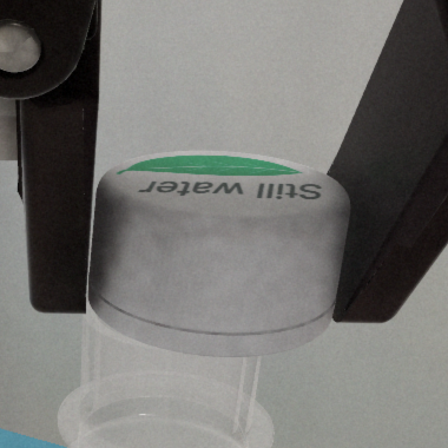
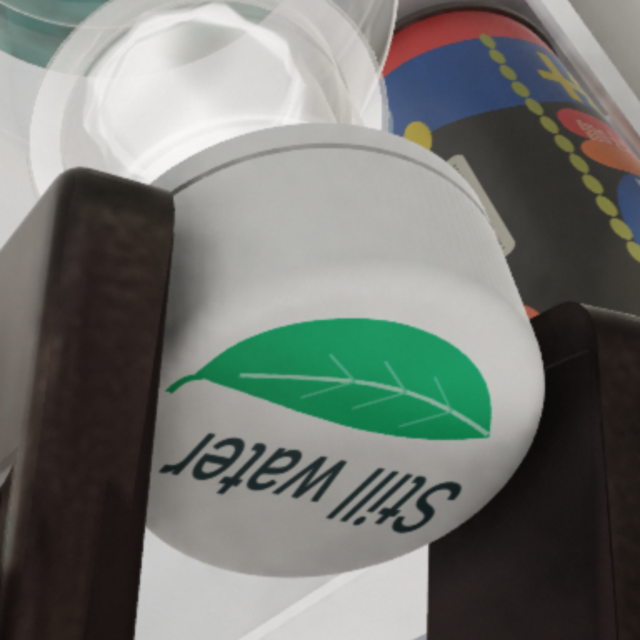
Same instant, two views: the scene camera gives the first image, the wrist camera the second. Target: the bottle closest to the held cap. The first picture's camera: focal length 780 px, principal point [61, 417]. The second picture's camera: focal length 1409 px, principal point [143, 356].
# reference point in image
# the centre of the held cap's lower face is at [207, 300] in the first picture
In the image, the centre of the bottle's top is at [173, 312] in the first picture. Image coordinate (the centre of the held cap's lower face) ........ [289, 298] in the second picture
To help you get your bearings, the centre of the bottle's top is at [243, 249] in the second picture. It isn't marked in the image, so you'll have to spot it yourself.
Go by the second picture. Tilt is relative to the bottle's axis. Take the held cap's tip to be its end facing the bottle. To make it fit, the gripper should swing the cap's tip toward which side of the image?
Left

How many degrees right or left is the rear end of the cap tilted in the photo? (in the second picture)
2° left.

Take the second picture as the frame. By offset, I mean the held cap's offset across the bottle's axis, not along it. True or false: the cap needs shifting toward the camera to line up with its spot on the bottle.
True

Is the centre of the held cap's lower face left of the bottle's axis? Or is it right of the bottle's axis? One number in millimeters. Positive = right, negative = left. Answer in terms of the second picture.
2.2

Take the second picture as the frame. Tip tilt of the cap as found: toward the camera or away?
As found, the tip is tilted 3° toward the camera.

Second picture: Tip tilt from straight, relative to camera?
3° toward the camera.
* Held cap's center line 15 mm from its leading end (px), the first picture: [221, 190]
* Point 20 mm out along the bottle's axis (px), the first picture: [186, 165]
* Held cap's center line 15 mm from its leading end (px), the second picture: [327, 431]
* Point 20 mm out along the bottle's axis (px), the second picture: [295, 412]
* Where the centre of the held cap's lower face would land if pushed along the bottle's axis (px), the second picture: [283, 279]
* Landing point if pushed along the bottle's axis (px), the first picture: [205, 318]

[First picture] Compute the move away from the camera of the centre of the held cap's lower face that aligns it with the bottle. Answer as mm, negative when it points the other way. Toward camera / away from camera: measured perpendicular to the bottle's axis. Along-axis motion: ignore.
1.1

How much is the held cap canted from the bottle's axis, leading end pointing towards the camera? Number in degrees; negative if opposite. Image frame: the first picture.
-4

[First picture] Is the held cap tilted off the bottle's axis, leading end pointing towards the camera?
No
